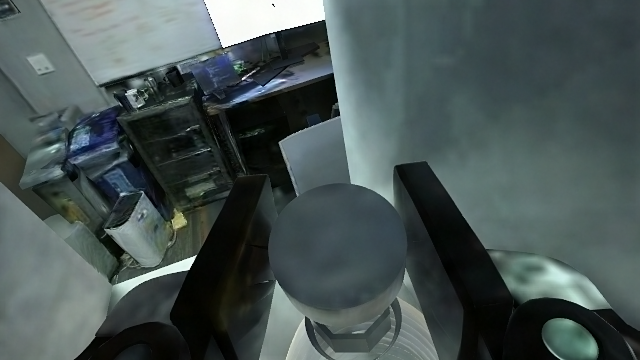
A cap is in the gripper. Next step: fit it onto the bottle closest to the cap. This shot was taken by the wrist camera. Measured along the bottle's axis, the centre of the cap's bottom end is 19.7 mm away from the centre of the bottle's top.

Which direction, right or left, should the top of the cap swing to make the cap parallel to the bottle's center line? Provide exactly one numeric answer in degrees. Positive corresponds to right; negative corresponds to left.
0
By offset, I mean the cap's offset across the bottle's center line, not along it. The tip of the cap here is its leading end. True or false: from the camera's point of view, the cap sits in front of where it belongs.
True
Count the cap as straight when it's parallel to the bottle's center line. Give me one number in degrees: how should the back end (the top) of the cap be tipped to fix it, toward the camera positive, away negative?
-12°
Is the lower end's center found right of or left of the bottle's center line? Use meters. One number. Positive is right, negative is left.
0.000
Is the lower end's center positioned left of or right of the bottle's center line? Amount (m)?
0.000 m
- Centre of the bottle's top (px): (348, 299)
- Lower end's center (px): (340, 261)
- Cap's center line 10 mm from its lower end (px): (336, 240)
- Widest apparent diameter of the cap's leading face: 125 px
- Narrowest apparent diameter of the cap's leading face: 118 px
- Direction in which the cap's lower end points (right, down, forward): [0.15, 0.60, 0.78]
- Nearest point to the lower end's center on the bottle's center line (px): (337, 254)
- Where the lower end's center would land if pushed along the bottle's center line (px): (351, 305)
